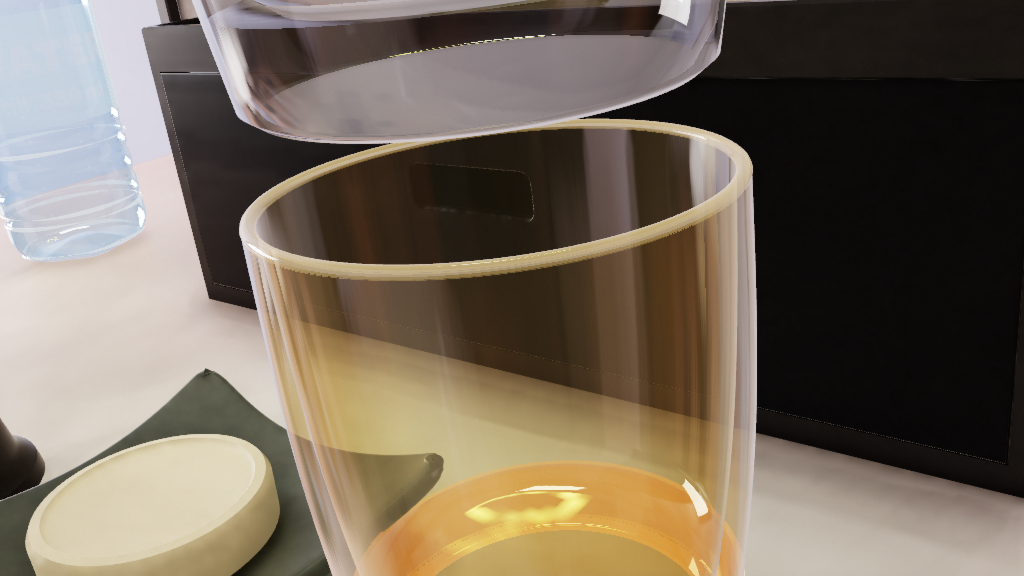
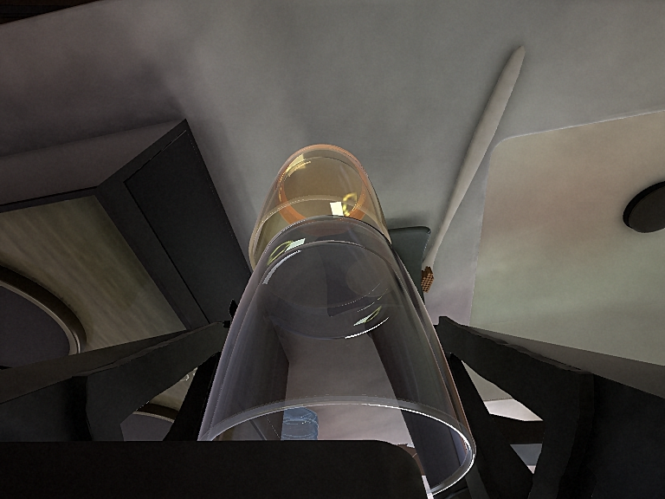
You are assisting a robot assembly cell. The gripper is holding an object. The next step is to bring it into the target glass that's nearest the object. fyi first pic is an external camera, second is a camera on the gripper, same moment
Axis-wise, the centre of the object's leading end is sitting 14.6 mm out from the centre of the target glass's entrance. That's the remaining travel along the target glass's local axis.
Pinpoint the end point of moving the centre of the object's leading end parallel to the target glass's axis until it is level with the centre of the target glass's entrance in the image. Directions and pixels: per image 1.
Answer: (492, 189)
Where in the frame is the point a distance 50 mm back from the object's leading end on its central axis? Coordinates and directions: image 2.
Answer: (332, 370)
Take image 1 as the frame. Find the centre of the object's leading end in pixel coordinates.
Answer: (478, 82)
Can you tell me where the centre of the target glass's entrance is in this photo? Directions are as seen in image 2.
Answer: (320, 259)
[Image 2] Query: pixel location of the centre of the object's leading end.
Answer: (329, 272)
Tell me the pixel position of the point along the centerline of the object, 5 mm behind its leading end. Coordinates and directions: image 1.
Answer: (473, 43)
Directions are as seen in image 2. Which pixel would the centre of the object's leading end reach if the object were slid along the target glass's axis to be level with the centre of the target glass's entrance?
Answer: (329, 252)
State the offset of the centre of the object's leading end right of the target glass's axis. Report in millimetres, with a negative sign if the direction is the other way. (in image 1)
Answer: 0
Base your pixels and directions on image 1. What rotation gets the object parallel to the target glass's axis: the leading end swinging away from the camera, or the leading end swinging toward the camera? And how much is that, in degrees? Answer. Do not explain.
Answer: toward, 1.3°
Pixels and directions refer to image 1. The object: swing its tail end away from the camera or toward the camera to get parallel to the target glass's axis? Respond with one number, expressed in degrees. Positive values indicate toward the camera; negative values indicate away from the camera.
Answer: -1.3
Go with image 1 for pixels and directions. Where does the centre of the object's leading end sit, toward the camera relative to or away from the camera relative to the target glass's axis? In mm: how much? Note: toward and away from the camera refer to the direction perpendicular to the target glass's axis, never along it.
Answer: toward, 6 mm
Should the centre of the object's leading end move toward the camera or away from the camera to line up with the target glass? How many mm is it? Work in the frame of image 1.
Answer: away, 6 mm
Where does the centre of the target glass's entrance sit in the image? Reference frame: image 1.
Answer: (493, 177)
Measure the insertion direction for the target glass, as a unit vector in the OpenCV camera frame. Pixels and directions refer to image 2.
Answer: [-0.01, -0.60, 0.80]
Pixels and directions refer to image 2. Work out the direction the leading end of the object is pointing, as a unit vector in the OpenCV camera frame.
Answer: [-0.03, -0.59, 0.81]
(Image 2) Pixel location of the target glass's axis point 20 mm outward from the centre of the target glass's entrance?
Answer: (320, 287)
